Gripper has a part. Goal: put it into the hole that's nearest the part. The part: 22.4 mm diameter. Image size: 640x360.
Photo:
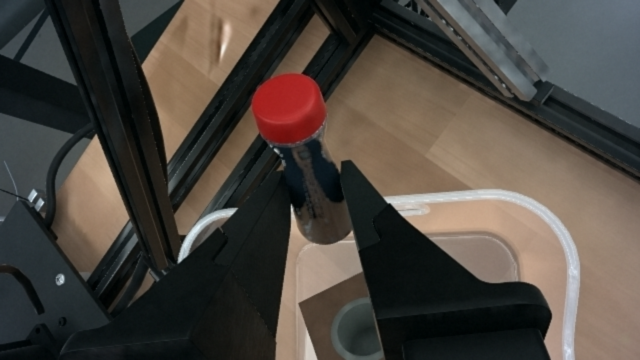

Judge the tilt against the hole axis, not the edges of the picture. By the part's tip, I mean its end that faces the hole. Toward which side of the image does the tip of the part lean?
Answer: Left
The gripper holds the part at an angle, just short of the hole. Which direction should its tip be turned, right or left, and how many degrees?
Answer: Right, 2 degrees
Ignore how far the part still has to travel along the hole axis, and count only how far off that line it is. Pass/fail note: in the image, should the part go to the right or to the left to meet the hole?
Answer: To the left
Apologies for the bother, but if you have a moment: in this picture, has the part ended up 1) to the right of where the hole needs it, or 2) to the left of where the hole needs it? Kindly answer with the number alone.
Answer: 1
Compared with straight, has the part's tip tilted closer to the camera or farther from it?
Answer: Farther from the camera.
